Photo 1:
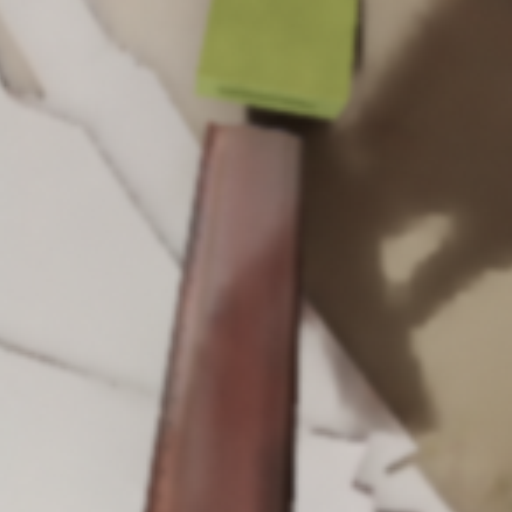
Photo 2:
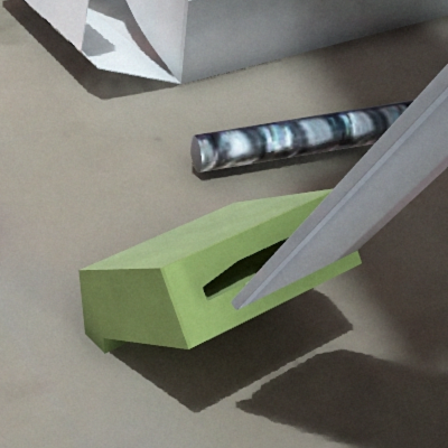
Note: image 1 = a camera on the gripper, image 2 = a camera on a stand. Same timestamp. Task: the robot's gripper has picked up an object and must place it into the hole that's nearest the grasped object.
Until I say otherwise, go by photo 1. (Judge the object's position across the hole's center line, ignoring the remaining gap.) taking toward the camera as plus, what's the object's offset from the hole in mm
-1.8 mm
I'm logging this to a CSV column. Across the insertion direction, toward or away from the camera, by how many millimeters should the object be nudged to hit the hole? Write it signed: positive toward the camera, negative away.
1.8
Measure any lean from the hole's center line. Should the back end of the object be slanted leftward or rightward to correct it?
It should be slanted leftward.
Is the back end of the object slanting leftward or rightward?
It slants rightward.
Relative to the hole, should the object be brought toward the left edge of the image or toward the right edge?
It should be brought toward the right edge.
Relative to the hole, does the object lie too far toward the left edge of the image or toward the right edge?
It lies too far toward the left edge.
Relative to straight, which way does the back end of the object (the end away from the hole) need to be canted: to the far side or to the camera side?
Far side
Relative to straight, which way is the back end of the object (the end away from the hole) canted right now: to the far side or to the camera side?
Camera side
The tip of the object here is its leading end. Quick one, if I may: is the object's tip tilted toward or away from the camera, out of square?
Away
